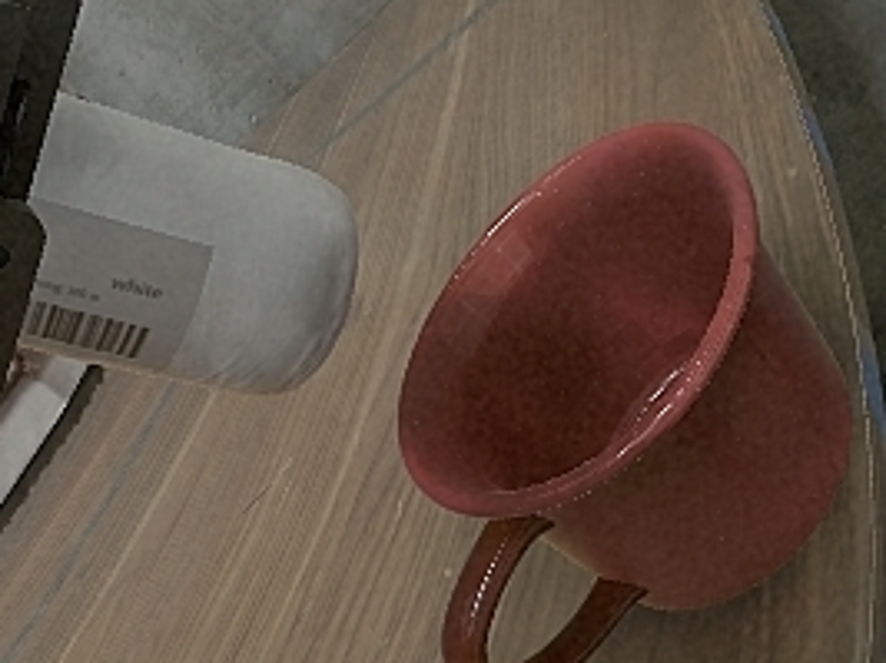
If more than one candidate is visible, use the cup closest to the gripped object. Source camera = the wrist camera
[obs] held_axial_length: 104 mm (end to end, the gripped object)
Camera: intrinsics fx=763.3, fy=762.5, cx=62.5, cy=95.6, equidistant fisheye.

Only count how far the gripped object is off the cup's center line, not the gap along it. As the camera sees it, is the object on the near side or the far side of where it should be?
the far side
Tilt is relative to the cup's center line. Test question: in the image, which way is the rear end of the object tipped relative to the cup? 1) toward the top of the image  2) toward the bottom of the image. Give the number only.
2
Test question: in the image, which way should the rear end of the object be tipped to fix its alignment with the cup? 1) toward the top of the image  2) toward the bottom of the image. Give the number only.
1
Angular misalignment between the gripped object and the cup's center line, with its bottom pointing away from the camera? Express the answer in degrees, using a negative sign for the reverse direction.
5
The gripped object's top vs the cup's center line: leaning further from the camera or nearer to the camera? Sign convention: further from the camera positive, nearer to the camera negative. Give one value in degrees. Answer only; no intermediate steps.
-5
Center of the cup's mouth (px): (555, 299)
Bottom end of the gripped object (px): (318, 293)
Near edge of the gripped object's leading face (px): (350, 328)
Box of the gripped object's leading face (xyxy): [278, 199, 365, 388]
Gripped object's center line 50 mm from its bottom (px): (92, 234)
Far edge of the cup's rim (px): (474, 249)
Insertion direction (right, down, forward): [0.78, 0.62, -0.05]
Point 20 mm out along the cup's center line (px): (497, 244)
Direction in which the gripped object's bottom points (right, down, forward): [0.96, 0.28, 0.00]
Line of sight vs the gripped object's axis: 68°
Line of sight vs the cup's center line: 55°
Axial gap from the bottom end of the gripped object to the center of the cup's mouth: 36.2 mm
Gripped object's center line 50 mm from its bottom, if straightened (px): (136, 148)
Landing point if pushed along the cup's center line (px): (428, 381)
